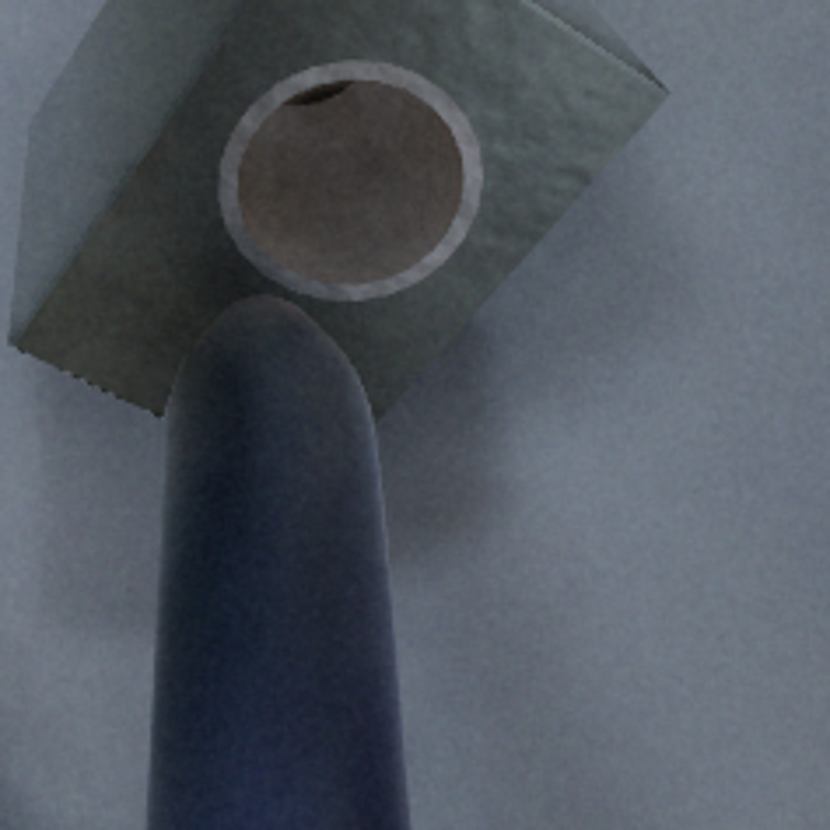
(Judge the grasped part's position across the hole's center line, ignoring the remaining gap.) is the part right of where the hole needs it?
no
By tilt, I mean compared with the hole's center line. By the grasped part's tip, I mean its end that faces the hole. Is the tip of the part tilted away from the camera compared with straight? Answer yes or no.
yes
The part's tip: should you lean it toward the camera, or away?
toward
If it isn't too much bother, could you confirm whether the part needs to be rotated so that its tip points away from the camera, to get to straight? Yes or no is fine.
No
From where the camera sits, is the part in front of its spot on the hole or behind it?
behind
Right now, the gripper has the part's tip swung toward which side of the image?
Right
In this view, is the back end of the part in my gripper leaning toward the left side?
Yes
